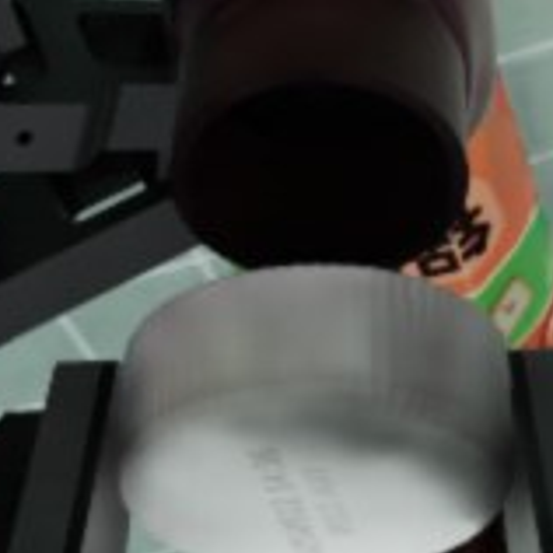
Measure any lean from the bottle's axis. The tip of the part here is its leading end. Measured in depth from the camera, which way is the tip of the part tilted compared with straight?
Toward the camera

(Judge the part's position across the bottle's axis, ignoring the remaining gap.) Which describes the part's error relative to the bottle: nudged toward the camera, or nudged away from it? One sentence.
It's nudged away from the camera.

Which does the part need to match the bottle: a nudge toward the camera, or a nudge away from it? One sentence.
It needs a nudge toward the camera.

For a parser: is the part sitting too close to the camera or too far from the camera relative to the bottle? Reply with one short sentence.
It is too far from the camera.
